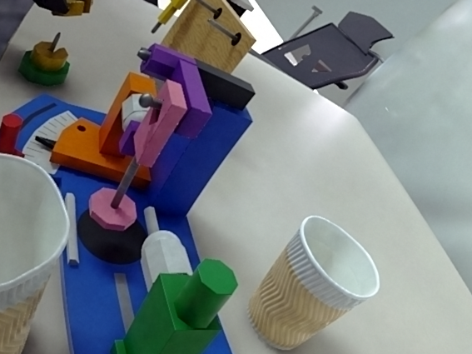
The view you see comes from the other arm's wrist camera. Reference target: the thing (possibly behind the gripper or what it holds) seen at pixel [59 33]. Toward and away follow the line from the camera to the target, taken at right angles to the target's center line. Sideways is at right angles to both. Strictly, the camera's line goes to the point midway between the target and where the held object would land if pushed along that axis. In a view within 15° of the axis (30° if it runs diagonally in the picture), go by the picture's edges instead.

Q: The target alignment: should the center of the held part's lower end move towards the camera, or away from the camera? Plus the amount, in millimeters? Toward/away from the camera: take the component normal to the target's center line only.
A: Unclear from this view: somewhere between 3 mm towards and 8 mm away. I'd look again from closer, or from another side.
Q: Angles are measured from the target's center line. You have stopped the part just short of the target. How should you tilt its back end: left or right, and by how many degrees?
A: Right, 19.4°
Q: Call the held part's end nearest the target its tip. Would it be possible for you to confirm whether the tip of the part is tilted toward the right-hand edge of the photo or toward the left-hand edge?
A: It is tilted toward the right-hand edge.
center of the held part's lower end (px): [70, 13]
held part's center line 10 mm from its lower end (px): [71, 2]
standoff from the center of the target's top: 23 mm
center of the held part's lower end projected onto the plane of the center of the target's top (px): [59, 35]
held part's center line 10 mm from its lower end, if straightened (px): [75, 3]
